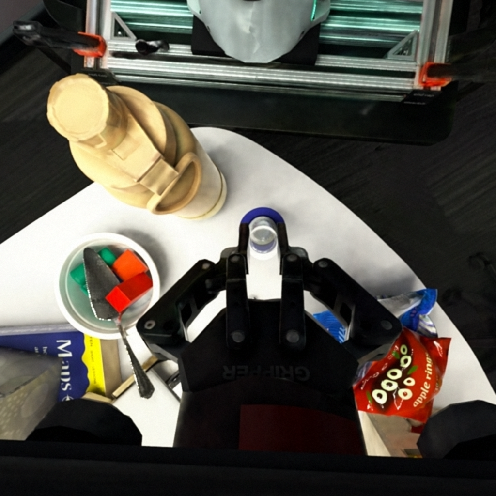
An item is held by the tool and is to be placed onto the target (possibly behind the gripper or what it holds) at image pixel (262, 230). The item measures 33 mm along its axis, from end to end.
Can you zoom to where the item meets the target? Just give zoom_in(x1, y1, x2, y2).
zoom_in(200, 190, 300, 290)
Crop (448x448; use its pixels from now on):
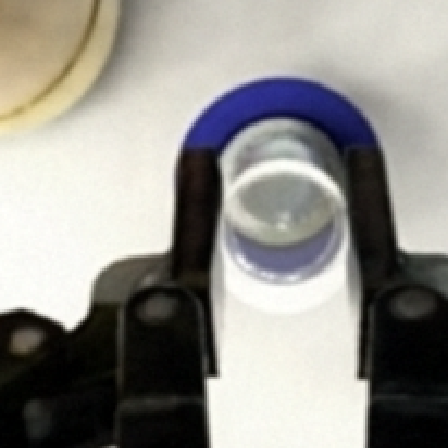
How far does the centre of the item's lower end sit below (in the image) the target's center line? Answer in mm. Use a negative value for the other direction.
+11.6
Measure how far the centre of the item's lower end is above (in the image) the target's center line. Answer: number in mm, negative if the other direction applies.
-11.6
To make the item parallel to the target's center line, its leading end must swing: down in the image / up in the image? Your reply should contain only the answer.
Up
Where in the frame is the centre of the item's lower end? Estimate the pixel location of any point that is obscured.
(283,241)
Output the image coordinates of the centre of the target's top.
(280,181)
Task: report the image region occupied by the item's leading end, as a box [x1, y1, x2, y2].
[212, 171, 356, 313]
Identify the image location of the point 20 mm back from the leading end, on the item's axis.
(283,230)
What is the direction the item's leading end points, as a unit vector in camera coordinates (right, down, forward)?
[0.06, 0.09, 0.99]
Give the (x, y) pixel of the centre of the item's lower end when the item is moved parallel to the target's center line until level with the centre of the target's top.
(283,240)
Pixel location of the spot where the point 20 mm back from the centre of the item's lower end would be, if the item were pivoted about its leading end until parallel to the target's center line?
(285,247)
